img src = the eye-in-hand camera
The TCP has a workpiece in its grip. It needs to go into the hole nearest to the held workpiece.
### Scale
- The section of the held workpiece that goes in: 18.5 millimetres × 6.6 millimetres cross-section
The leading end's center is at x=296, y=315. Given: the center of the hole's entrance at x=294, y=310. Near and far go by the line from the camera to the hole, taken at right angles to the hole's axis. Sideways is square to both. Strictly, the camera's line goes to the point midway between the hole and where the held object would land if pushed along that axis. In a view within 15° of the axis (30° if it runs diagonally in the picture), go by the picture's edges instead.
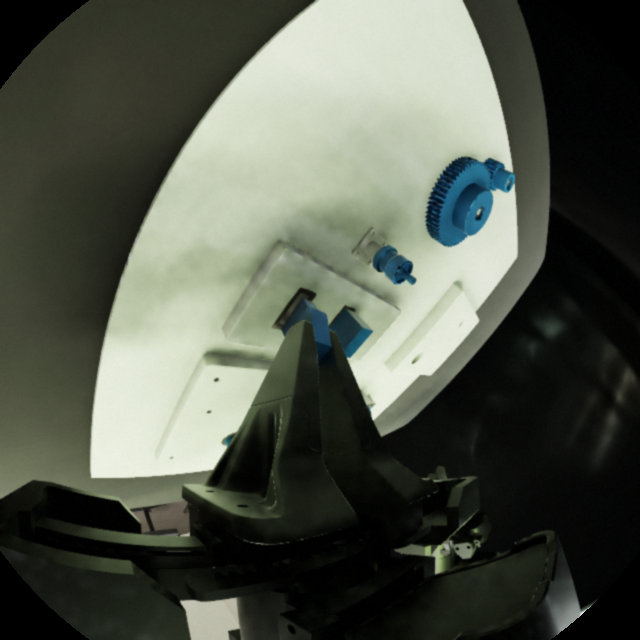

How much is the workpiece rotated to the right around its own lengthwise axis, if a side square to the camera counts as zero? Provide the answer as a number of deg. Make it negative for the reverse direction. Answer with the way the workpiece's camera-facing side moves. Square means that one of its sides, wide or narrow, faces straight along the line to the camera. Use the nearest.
-34

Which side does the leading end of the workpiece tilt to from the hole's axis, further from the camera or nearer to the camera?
further

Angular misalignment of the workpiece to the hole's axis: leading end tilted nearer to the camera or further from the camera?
further

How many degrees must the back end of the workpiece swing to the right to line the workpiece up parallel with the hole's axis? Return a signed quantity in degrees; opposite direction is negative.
+6

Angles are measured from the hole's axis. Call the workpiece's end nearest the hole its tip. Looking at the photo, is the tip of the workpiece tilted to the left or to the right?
To the right.

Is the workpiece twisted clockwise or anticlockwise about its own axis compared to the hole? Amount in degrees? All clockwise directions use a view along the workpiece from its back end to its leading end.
anticlockwise, 2 deg

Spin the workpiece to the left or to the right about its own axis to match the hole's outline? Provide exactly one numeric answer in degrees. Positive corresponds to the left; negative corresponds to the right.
-2
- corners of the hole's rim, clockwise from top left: x=300, y=292, x=311, y=296, x=288, y=327, x=277, y=324
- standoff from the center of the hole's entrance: 3.8 mm
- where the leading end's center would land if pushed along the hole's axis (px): x=293, y=310
